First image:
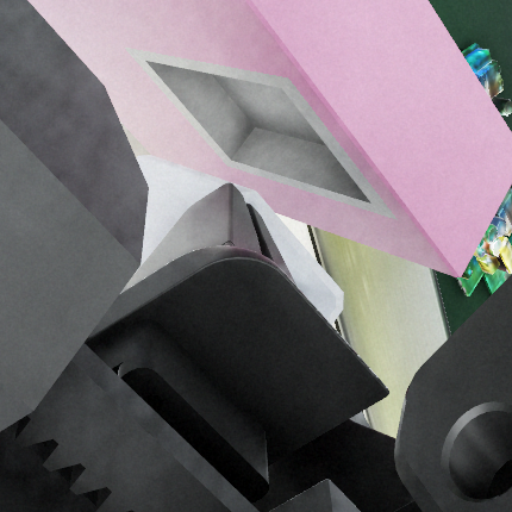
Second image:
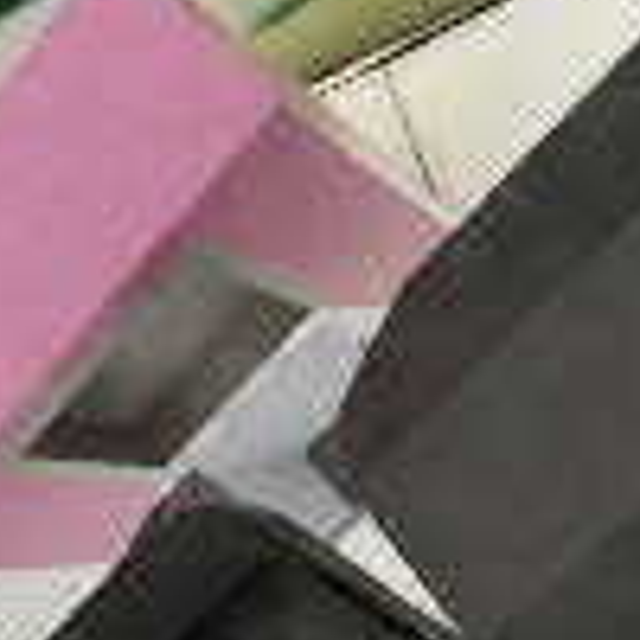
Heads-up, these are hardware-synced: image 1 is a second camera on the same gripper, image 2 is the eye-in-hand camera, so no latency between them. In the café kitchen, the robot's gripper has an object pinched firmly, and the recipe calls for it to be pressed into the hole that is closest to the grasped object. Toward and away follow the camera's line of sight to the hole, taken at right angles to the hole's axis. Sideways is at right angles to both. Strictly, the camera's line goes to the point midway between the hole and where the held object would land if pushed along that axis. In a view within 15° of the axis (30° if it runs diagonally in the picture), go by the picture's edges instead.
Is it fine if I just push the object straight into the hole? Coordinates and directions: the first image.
No. Swing the object's tail end 4.0° right, pivoting on its leading end. Twist it 7.5° clockwise, as seen from its tail end. Move the object 9.3 mm left and 10.6 mm towards the camera. Then guide it straight in.
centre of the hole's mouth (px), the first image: (253, 128)
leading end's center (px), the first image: (240, 218)
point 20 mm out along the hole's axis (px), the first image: (199, 202)
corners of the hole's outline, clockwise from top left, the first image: (144, 60), (281, 88), (371, 203), (231, 160)
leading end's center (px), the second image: (307, 383)
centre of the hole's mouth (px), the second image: (177, 378)
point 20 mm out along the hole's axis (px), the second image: (259, 472)
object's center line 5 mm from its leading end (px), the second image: (329, 407)
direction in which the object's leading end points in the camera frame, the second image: [-0.61, -0.76, 0.21]
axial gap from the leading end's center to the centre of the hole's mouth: 14.8 mm
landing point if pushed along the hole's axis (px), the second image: (244, 314)
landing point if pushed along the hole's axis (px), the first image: (278, 165)
